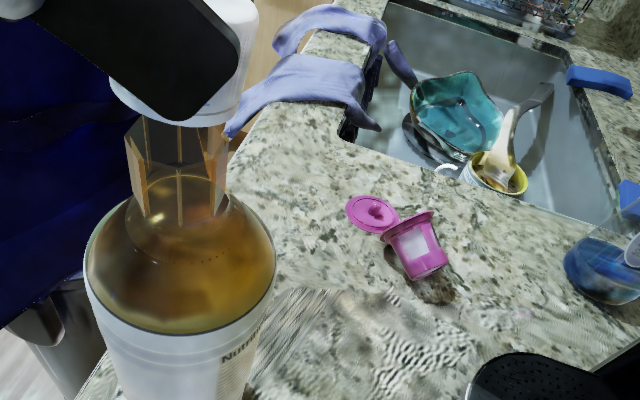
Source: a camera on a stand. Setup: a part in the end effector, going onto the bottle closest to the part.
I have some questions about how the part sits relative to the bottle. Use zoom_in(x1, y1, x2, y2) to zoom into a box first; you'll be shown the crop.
zoom_in(80, 30, 260, 210)
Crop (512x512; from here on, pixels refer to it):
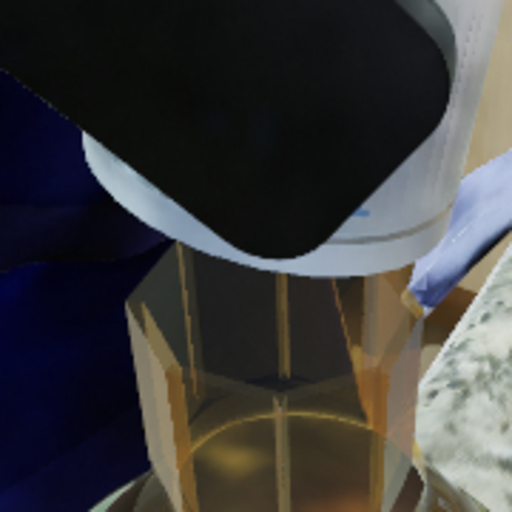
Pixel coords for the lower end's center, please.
x=277, y=171
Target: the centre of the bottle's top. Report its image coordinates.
x=280, y=305
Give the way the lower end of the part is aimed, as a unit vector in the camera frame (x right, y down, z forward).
[-0.34, 0.72, 0.61]
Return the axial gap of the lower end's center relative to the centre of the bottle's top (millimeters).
13.4
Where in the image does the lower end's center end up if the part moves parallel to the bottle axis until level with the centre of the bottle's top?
x=281, y=289
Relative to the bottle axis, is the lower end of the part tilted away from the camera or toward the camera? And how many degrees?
4 degrees toward
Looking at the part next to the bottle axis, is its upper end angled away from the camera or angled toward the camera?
away
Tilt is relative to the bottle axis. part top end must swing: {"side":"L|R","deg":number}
{"side":"L","deg":9}
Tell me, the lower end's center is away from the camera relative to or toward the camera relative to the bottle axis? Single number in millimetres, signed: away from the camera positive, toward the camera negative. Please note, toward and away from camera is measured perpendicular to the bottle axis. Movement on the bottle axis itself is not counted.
2.3
